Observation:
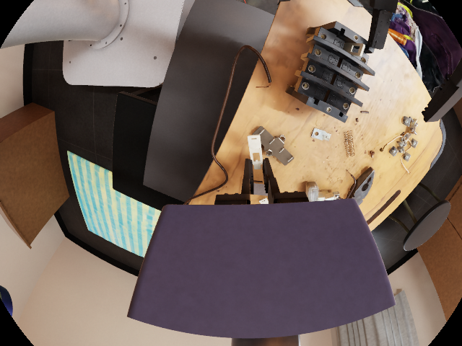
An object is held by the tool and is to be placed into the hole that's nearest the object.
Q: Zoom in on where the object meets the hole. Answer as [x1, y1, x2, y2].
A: [210, 120, 310, 220]
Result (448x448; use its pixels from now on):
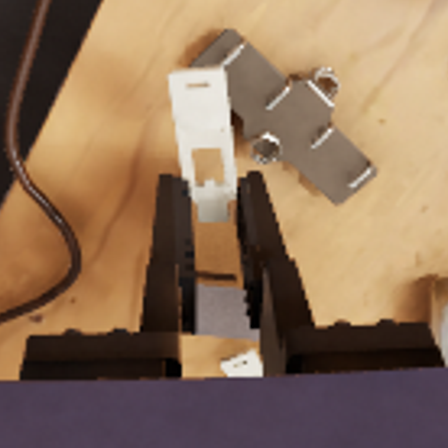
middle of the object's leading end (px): x=214, y=219
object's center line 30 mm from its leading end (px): x=200, y=107
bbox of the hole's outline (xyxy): [183, 269, 236, 282]
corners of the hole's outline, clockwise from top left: x=183, y=269, x=236, y=274, x=236, y=282, x=183, y=276
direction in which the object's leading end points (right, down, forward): [0.18, 0.82, 0.54]
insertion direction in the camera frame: [-0.06, 0.83, 0.55]

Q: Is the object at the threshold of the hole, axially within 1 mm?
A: no
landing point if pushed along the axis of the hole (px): x=207, y=262

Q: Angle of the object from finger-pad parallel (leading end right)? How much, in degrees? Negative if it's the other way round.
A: 6

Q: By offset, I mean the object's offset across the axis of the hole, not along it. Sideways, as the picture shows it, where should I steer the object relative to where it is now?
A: Further right

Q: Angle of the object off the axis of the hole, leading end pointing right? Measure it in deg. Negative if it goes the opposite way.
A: 13

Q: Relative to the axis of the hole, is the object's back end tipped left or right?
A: left

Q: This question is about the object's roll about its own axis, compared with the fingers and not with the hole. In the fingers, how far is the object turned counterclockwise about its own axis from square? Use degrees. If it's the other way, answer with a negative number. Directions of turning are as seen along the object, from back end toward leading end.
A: -8

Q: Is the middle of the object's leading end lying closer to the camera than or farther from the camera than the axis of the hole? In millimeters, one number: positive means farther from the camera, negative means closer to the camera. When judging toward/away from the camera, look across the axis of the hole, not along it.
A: 5.4

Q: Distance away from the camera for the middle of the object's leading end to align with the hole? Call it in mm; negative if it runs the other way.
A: -5.4
